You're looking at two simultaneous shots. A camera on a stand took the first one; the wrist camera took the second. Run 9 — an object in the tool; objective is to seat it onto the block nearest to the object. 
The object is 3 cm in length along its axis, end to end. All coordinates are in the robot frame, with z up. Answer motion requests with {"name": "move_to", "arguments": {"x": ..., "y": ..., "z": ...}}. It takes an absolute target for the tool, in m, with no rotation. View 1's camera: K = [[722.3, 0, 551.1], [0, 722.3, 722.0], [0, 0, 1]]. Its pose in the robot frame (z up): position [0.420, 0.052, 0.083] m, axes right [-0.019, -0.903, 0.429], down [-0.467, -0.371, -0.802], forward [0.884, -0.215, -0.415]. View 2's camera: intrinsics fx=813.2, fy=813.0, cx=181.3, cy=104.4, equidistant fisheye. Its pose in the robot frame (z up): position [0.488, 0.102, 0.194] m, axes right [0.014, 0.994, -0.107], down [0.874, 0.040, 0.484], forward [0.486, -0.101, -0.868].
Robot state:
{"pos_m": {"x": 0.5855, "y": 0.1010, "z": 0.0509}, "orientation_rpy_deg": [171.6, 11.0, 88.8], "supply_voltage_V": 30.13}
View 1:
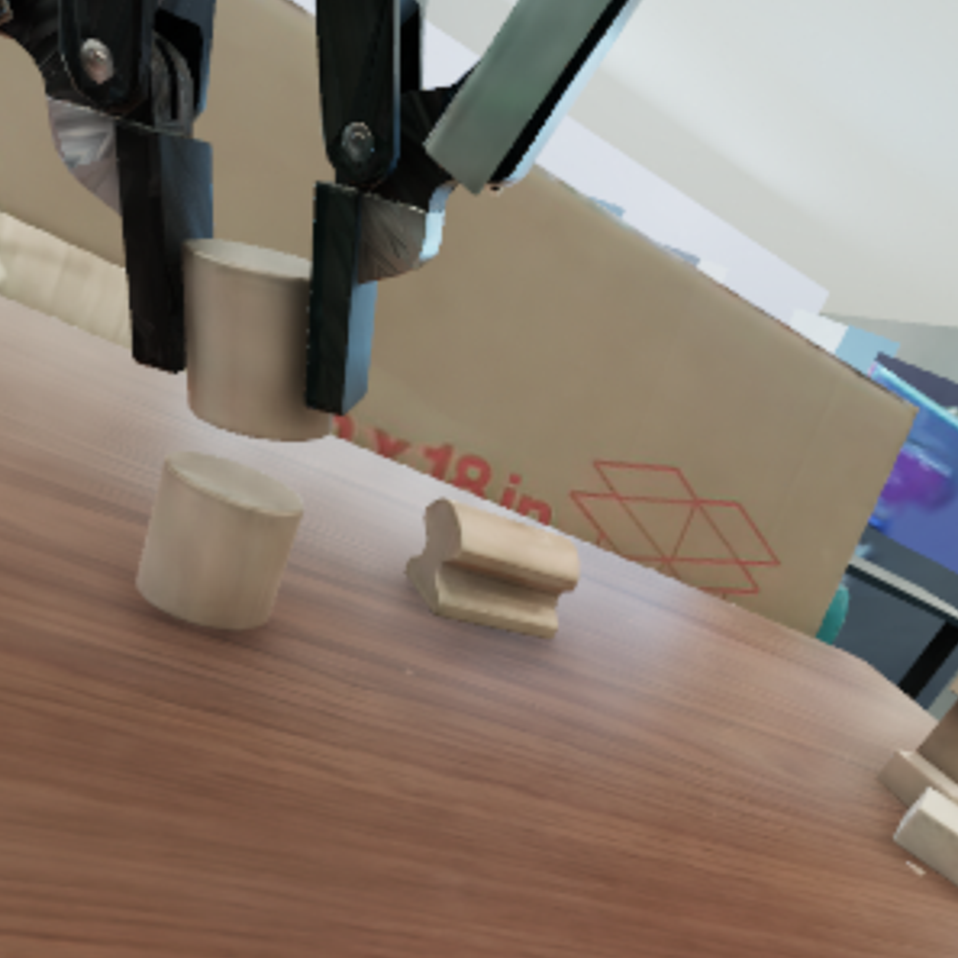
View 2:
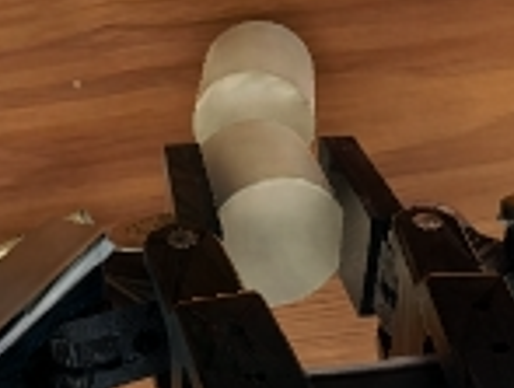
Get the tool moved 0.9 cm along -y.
{"name": "move_to", "arguments": {"x": 0.5855, "y": 0.0920, "z": 0.0509}}
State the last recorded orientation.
[171.6, 11.0, 88.8]
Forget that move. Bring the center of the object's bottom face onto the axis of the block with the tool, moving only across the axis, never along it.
{"name": "move_to", "arguments": {"x": 0.5802, "y": 0.1010, "z": 0.0509}}
